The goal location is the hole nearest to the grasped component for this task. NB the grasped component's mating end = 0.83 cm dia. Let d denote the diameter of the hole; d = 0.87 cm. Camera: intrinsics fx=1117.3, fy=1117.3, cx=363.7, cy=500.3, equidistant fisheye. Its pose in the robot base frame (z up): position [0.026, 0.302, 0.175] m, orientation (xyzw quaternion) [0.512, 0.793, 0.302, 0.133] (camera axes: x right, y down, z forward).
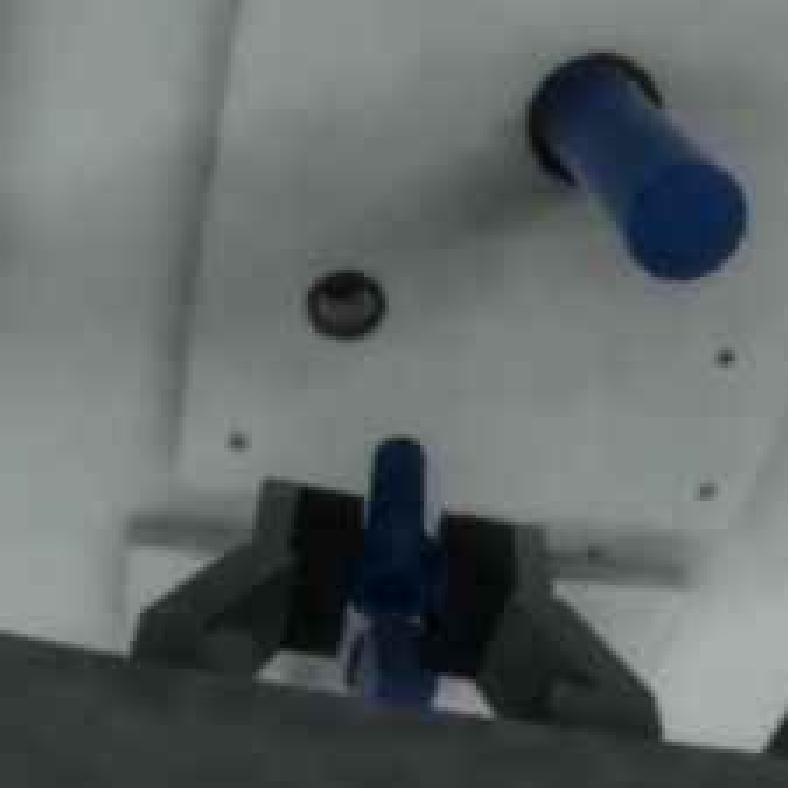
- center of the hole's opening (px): (346, 305)
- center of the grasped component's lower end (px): (399, 457)
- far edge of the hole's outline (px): (351, 329)
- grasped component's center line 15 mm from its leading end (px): (395, 525)
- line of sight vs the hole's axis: 28 deg
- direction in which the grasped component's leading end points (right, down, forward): [0.06, -0.69, 0.72]
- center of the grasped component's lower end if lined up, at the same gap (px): (357, 366)
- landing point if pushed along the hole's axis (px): (385, 391)
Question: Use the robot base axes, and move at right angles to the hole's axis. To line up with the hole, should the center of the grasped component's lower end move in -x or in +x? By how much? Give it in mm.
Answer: 12.1 mm -x
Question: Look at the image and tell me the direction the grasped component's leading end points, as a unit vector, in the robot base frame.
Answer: [-0.15, 0.10, -0.98]
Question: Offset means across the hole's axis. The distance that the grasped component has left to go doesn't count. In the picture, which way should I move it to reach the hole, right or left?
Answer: left
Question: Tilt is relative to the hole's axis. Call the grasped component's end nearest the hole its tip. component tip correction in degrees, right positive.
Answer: -10
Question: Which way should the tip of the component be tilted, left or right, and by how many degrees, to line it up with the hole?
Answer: Left, 10 degrees
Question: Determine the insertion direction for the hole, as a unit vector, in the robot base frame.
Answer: [0.00, 0.00, -1.00]
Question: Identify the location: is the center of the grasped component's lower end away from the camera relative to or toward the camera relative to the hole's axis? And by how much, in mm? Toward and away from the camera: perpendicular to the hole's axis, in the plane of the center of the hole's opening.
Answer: 17.7 mm away
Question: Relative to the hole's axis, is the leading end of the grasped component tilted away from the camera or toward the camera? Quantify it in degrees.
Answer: 4 deg toward
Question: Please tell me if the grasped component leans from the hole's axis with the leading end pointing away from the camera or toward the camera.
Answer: toward
